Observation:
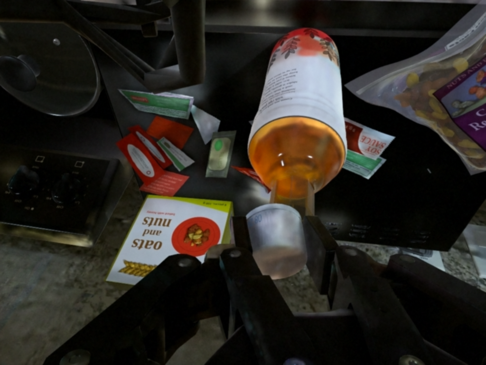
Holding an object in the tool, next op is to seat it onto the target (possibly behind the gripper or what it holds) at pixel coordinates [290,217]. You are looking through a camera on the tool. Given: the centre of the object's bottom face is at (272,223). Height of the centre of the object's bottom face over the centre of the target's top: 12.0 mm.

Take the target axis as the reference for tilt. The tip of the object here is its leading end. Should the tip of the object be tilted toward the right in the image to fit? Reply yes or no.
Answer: yes
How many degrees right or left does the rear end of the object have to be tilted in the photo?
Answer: 10° left.
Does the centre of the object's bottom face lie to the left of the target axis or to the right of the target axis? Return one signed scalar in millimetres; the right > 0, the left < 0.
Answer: -9.8
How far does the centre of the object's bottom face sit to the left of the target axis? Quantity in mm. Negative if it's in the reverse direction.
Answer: +9.8
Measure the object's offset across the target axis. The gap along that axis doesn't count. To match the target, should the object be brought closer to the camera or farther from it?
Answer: Farther
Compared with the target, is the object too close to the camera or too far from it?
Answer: Too close
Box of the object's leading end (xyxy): [242, 203, 301, 241]
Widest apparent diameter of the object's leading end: 59 px
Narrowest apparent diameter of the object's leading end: 37 px
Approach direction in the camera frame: [0.14, -0.69, 0.71]
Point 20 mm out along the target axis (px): (289,246)
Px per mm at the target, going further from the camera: 1.2
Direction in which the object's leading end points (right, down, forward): [-0.03, -0.68, 0.74]
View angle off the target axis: 50 deg
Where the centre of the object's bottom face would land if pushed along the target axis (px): (273,206)
